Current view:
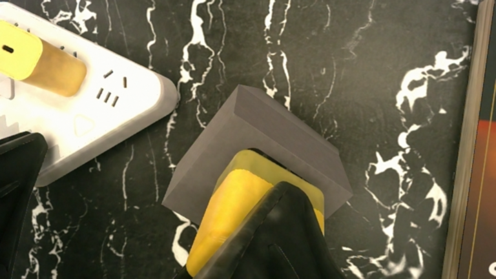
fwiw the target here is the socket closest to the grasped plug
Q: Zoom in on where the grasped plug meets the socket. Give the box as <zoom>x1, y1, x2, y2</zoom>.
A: <zoom>170, 20, 410, 260</zoom>
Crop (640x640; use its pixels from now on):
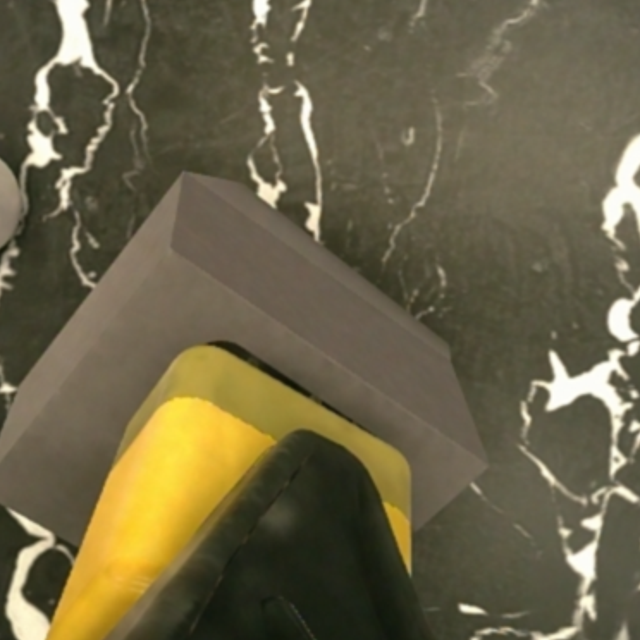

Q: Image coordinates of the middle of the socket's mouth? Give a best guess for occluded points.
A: [261, 440]

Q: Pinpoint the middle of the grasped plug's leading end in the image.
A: [279, 384]

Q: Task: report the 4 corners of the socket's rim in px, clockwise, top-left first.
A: [214, 328], [397, 450], [302, 538], [125, 431]

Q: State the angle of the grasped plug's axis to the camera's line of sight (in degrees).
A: 38°

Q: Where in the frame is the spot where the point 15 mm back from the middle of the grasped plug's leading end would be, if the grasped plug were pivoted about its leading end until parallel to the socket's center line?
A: [282, 435]

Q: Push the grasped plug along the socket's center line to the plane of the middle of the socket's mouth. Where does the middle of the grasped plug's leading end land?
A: [278, 370]

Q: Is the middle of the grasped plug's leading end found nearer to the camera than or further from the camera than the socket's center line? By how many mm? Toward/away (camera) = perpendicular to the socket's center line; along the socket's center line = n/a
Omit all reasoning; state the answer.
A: Nearer, 15.0 mm

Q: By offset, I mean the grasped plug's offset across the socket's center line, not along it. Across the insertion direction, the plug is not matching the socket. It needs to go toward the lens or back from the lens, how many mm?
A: Back from the lens, 15.0 mm.

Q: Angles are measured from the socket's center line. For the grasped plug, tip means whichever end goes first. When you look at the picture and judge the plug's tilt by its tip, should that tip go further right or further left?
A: The tip should go further left.

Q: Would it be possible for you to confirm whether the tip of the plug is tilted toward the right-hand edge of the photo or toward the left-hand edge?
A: It is tilted toward the right-hand edge.

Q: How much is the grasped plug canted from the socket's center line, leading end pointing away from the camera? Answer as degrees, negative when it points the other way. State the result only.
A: -5

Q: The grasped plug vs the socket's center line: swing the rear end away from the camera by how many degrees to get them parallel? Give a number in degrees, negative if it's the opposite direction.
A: -5

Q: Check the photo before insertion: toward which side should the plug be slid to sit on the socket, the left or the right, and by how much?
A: The left, 3.5 mm

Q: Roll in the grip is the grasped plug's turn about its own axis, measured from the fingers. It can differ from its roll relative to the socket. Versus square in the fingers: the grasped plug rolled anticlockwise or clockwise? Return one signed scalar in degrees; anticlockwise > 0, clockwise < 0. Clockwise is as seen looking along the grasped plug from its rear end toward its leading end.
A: 8

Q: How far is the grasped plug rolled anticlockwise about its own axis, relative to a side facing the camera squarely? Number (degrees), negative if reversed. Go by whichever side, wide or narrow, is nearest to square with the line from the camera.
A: -24

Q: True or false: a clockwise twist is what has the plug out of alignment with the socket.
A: False

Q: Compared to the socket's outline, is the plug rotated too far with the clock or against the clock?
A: against

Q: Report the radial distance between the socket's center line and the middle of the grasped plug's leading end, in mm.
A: 15.4 mm
